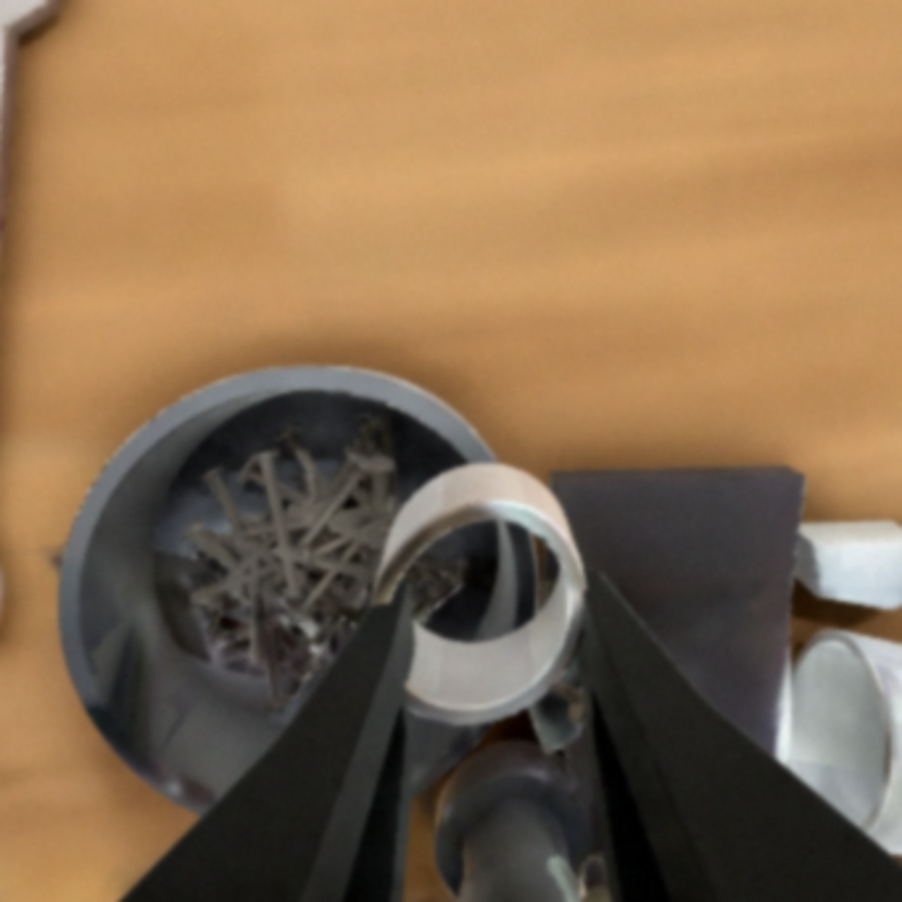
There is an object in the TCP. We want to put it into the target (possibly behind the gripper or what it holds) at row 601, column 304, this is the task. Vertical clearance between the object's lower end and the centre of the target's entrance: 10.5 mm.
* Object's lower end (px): [478, 556]
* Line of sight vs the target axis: 26 deg
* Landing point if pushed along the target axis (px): [478, 533]
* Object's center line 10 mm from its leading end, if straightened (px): [478, 583]
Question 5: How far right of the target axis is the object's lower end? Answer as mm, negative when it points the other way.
+24.1
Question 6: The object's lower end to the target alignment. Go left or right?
Left
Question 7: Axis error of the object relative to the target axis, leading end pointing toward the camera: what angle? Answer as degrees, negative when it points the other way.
+1
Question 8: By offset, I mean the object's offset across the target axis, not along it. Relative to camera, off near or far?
Near
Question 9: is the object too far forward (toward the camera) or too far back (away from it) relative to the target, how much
too far forward, 18.0 mm
